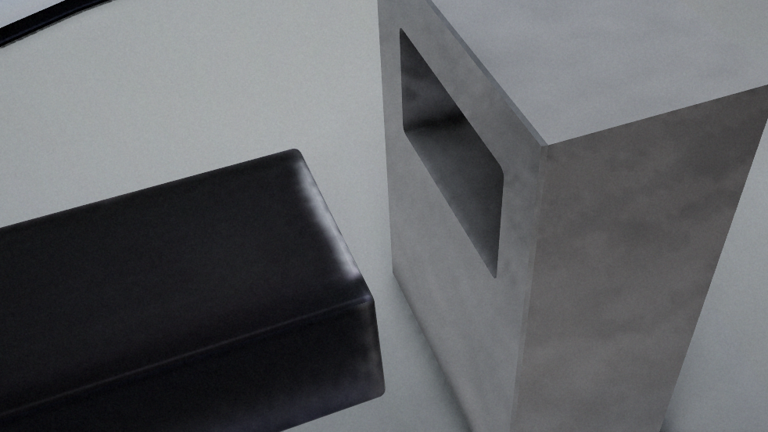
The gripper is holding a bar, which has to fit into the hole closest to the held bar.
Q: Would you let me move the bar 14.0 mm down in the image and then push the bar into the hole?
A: Not yet. That move goes the wrong way. Twist the bar 4° clockwise, as seen from its rear end. Move the bar 14.0 mm up in the image. Then push it straight in.

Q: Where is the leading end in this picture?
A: [340, 263]

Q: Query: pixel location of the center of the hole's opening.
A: [445, 147]

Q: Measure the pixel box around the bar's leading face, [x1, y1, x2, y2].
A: [298, 143, 388, 397]

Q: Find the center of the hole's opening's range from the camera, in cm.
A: 14.3 cm

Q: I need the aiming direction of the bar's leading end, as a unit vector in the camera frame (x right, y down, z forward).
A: [0.93, -0.28, 0.23]

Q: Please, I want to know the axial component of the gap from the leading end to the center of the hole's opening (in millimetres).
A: 22.8 mm

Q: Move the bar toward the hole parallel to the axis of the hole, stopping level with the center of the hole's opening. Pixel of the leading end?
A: [467, 226]
